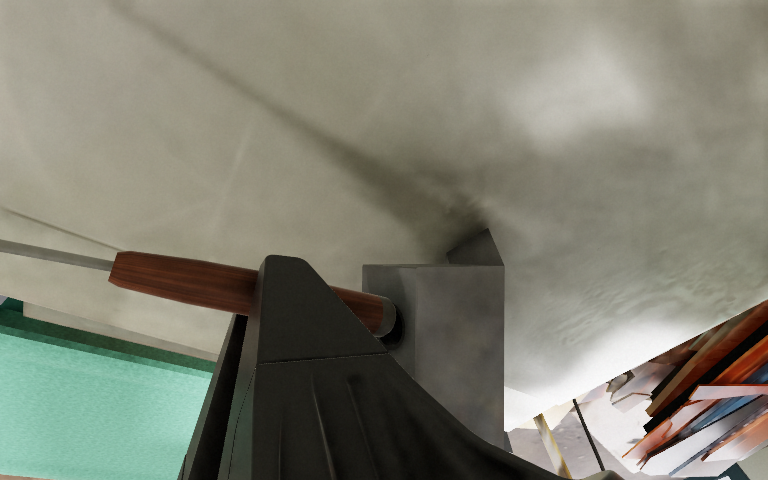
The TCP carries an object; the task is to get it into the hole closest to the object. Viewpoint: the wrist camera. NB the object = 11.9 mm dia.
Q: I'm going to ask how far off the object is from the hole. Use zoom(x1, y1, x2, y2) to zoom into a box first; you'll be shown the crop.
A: zoom(320, 260, 430, 370)
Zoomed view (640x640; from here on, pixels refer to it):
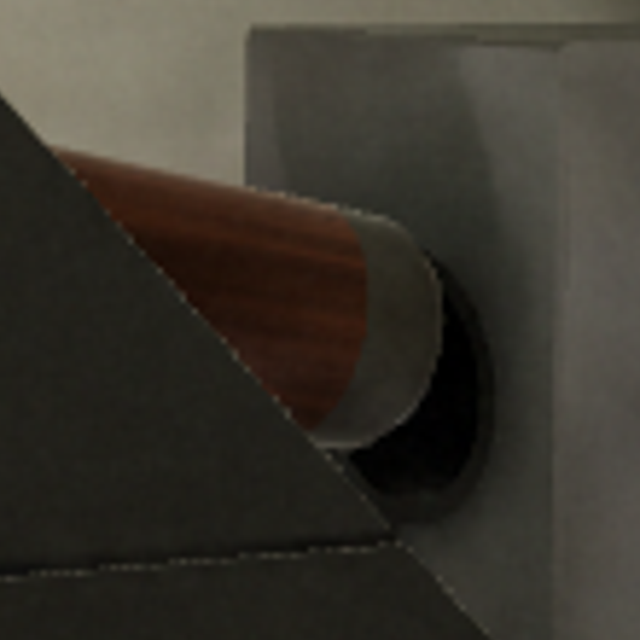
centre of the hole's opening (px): (399, 382)
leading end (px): (387, 336)
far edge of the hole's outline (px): (326, 391)
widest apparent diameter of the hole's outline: 239 px
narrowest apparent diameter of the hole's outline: 151 px
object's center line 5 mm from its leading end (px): (311, 322)
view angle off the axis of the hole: 49°
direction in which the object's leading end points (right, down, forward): [0.78, 0.26, 0.56]
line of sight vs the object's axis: 52°
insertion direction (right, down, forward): [0.76, 0.04, 0.65]
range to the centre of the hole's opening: 12.2 cm
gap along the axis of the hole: 4.2 mm
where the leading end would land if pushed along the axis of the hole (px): (446, 328)
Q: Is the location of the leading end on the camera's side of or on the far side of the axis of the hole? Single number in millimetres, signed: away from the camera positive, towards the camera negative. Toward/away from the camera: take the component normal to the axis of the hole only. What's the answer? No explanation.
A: -4.5
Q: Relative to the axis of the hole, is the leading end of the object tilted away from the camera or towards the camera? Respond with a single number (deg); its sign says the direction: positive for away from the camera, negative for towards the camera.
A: -1
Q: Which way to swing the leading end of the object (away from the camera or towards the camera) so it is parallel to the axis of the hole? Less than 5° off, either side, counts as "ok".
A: ok
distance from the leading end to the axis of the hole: 5.1 mm
